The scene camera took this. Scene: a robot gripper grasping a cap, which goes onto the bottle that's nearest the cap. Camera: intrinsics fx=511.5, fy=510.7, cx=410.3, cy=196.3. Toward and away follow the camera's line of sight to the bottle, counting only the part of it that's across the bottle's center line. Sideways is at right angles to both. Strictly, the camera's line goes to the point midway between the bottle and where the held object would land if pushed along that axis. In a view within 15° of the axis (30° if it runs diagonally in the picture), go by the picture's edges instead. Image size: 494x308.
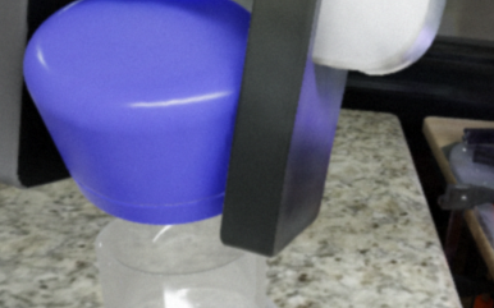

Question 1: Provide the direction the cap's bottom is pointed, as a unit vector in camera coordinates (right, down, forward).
[-0.13, 0.63, 0.76]

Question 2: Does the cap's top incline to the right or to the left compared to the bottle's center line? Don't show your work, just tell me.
left

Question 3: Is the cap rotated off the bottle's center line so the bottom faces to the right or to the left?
right

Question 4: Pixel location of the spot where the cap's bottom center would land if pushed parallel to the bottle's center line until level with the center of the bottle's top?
(189, 228)

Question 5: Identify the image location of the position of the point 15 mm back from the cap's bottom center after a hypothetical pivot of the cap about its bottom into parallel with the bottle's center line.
(178, 47)

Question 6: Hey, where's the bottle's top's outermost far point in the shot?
(183, 198)

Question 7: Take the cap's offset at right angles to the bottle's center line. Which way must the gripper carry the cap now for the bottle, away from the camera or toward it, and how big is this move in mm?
Toward the camera, 1.6 mm.

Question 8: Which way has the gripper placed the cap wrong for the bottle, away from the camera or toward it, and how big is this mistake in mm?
Away from the camera, 1.6 mm.

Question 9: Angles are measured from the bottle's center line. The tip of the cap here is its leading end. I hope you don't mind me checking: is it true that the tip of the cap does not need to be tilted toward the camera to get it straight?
No

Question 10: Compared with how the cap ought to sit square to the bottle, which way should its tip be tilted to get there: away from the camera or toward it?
Toward it

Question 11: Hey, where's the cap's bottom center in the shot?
(184, 147)

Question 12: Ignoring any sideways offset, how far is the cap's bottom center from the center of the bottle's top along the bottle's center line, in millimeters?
14.5 mm

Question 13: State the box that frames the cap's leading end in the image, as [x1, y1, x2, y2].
[73, 85, 284, 226]

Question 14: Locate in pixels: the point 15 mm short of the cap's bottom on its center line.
(159, 65)

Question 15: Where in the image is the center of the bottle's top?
(185, 234)
